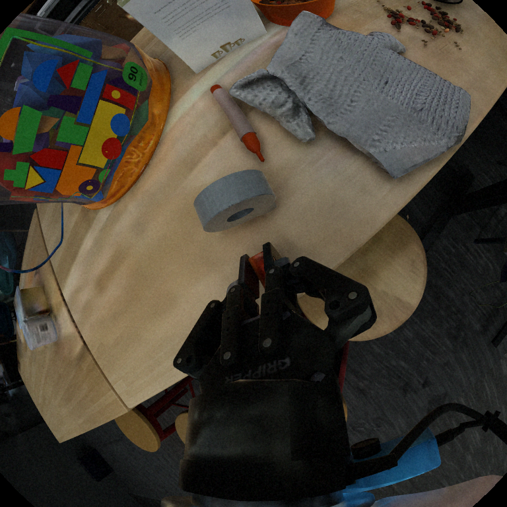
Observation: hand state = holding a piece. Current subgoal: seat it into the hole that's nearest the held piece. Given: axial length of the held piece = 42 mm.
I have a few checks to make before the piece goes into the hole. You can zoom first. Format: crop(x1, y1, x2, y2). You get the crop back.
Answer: crop(200, 200, 300, 300)
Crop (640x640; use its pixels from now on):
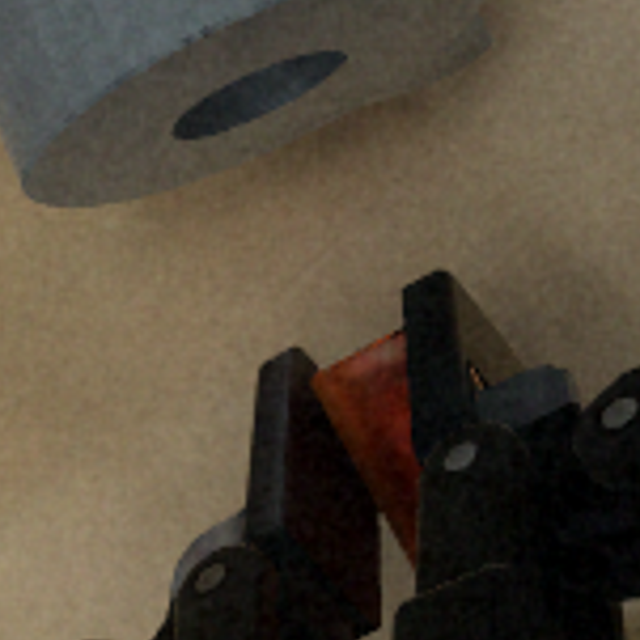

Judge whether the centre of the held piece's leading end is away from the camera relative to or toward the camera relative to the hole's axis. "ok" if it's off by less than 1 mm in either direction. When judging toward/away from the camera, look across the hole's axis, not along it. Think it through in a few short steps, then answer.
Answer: Leading end at (374, 342), hole at (259, 95)
Gap along the axis ≈ 33.5 mm
Pushed straight in, it lands at (270, 119)
Its miss has a component of 26.9 px away from the camera
Scale that way ≈ 1.91 px/mm
Offset = 26.9 / 1.91 = 14.1 mm
So: Away

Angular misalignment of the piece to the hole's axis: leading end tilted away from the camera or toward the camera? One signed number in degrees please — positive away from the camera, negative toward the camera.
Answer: -7

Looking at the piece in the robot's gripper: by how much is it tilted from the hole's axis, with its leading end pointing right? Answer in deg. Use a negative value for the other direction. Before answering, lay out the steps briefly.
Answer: Leading end at (374, 342)
10 mm back along its center line: (409, 408)
If it were straight, that would be at (405, 410)
The difference has a component of 4.1 px right
At about 7.53 px/mm, that's 4.1 / 7.53 = 0.5 mm
Its back end leans asin(0.5 / 10) = 3° that way, so its leading end points left
So: -3
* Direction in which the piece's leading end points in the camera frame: [-0.47, -0.88, -0.03]
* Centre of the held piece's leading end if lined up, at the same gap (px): (370, 334)
